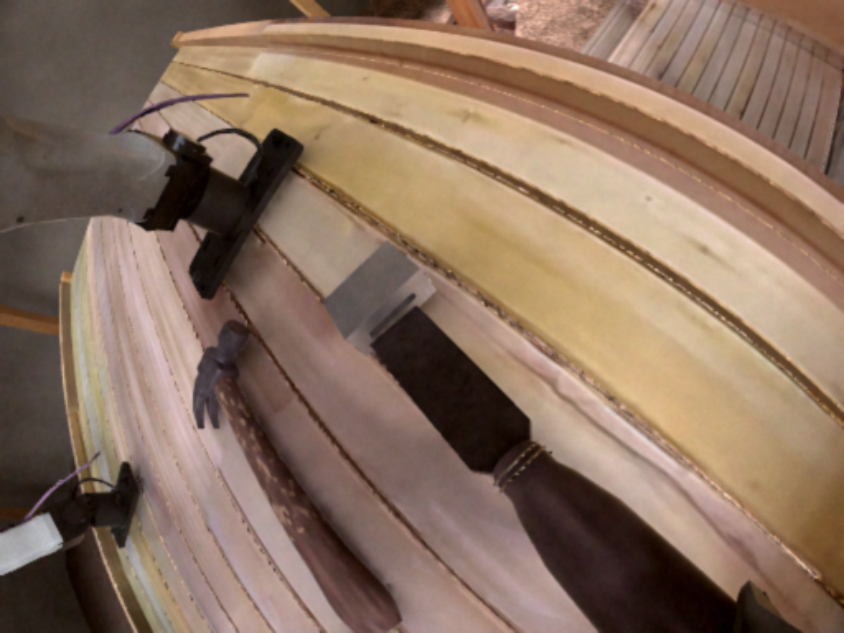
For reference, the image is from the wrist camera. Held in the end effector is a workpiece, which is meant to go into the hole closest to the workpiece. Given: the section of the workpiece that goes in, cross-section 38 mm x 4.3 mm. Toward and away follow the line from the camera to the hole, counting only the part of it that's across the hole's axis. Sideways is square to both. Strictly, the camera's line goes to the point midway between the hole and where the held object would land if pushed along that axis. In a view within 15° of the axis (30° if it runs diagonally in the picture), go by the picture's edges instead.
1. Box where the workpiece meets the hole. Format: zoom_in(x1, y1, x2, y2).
zoom_in(320, 250, 560, 490)
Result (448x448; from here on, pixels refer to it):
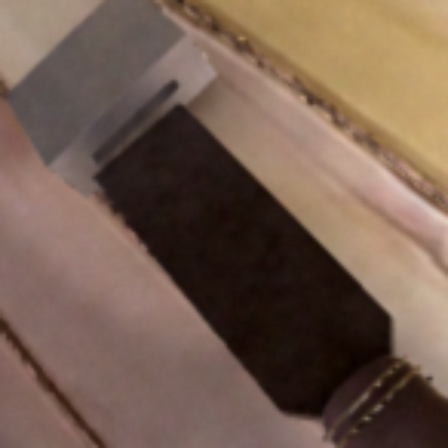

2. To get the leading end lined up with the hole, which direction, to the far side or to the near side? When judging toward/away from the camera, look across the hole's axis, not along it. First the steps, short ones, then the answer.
Leading end at [136, 140], hole at [134, 122]
Gap along the axis ≈ 4.1 mm
Pushed straight in, it lands at [130, 133]
Its miss has a component of 6.2 px to the far side
Scale that way ≈ 2.31 px/mm
Offset = 6.2 / 2.31 = 2.7 mm
Final answer: near side

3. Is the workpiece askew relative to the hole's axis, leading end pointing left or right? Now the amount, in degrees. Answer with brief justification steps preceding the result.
Leading end at [136, 140]
50 mm back along its center line: [215, 228]
If it were straight, that would be at [212, 231]
The difference has a component of 3.6 px right
At about 3.61 px/mm, that's 3.6 / 3.61 = 1.0 mm
Its tail end leans asin(1.0 / 50) = 1° that way, so its leading end points left
Final answer: left, 1 deg
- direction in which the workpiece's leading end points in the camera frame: [-0.49, -0.47, 0.73]
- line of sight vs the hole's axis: 40 deg
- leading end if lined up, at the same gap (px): [140, 128]
